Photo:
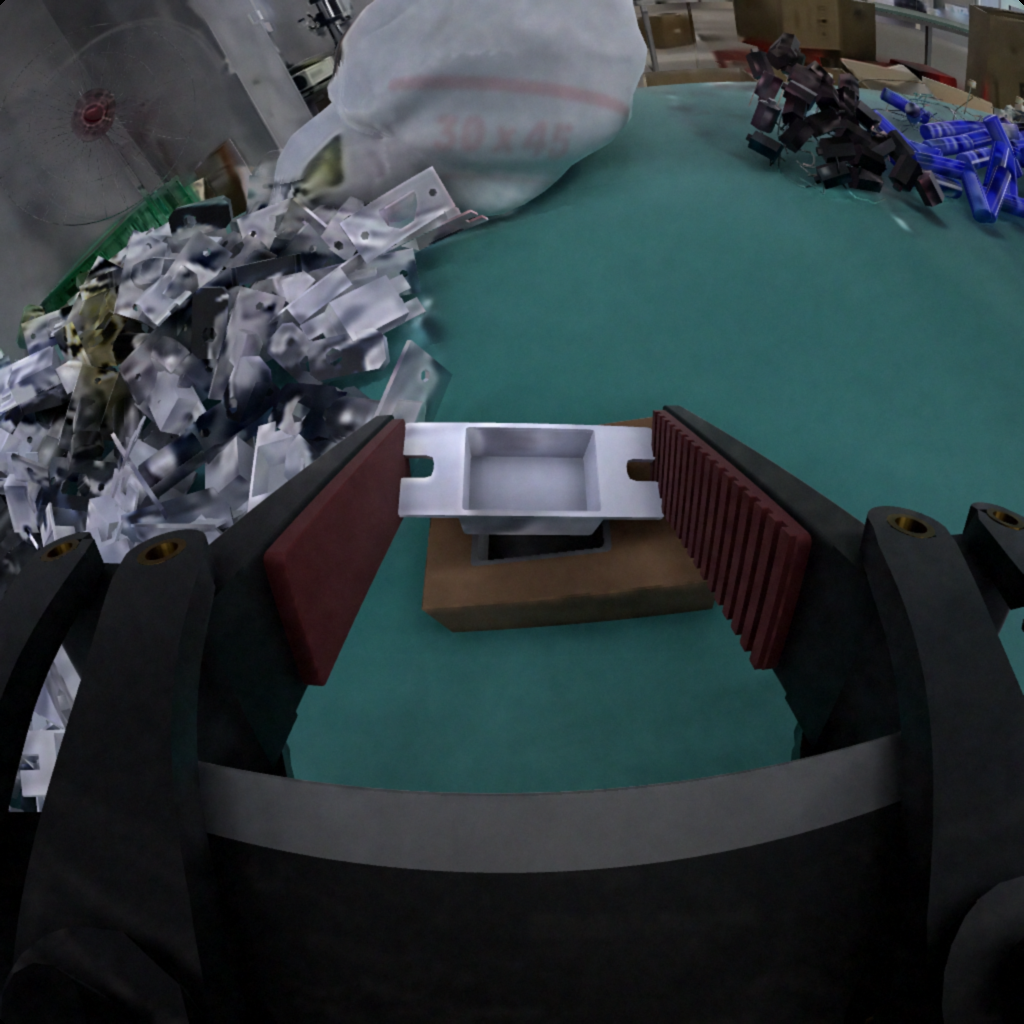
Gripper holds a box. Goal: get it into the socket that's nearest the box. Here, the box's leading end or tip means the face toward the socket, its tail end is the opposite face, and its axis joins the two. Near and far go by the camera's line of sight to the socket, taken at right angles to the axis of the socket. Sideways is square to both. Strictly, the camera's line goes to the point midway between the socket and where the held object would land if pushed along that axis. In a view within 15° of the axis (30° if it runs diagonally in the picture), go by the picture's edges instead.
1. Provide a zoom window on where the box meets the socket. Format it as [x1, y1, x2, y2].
[460, 390, 680, 610]
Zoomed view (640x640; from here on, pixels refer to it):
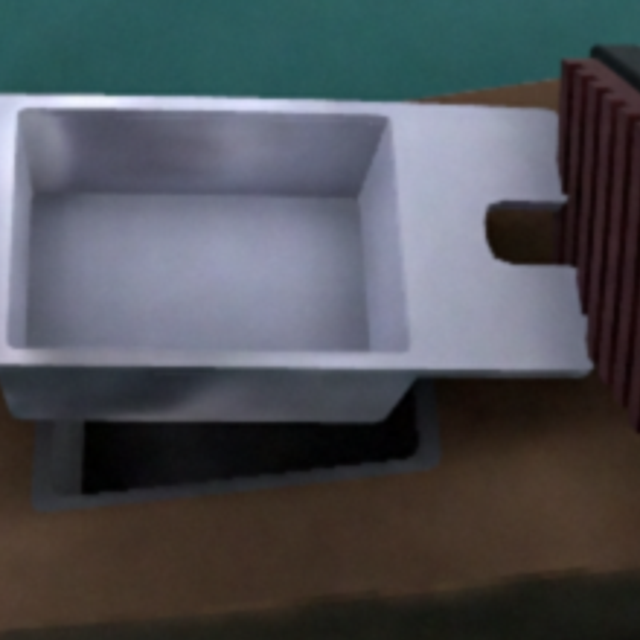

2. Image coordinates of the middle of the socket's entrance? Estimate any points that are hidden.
[228, 359]

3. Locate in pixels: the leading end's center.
[197, 303]

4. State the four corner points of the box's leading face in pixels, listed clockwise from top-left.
[18, 188], [369, 194], [386, 425], [8, 422]

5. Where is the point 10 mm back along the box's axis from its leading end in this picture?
[204, 251]

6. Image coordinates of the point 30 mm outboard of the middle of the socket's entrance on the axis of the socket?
[139, 174]

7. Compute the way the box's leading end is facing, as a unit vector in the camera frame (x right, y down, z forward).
[-0.03, 0.39, 0.92]

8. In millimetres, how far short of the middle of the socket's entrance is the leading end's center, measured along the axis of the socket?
11.1 mm

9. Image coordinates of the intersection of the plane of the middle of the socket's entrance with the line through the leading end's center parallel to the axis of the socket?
[226, 363]

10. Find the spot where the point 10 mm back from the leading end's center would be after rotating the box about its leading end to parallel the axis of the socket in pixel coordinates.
[167, 241]

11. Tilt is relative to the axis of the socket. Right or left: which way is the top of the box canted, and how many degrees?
Right, 14 degrees

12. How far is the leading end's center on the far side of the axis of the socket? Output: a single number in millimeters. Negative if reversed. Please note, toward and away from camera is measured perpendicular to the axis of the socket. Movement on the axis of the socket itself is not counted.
-0.3

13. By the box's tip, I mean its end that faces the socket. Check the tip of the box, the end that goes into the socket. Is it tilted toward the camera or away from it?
Away from it
